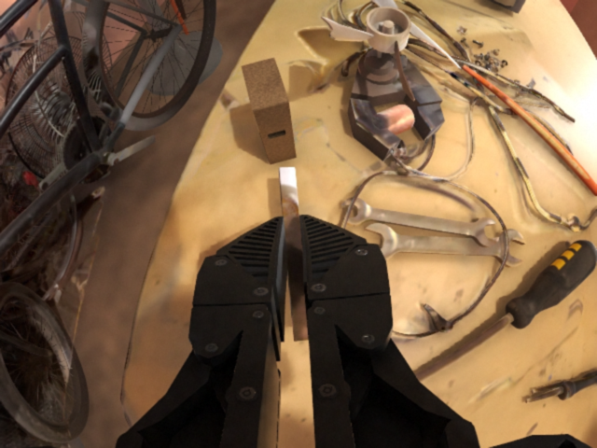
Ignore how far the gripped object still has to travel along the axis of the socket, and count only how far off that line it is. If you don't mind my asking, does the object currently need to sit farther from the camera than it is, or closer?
closer
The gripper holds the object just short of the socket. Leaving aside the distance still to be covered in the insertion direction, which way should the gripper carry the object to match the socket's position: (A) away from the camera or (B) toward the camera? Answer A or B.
B
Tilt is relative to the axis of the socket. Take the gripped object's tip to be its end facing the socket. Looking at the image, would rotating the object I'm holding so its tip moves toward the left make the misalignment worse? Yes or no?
No
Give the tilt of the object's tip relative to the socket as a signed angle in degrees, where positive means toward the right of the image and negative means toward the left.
+10°
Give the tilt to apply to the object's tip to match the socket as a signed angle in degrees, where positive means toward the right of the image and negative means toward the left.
-10°
